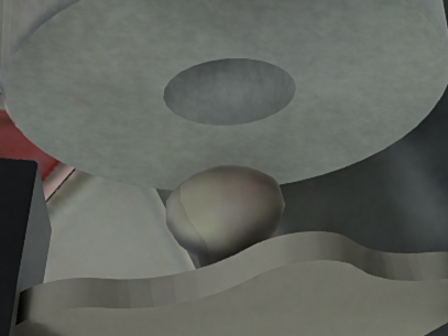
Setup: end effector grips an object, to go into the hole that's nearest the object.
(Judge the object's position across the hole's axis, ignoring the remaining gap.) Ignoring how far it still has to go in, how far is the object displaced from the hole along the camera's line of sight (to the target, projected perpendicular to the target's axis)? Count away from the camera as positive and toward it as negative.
-3.8 mm
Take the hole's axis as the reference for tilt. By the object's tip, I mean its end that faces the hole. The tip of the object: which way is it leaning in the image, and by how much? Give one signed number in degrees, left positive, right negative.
5°
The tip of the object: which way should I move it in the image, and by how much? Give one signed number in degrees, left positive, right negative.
-5°
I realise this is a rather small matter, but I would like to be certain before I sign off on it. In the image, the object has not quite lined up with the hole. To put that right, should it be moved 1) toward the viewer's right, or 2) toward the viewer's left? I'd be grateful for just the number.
1
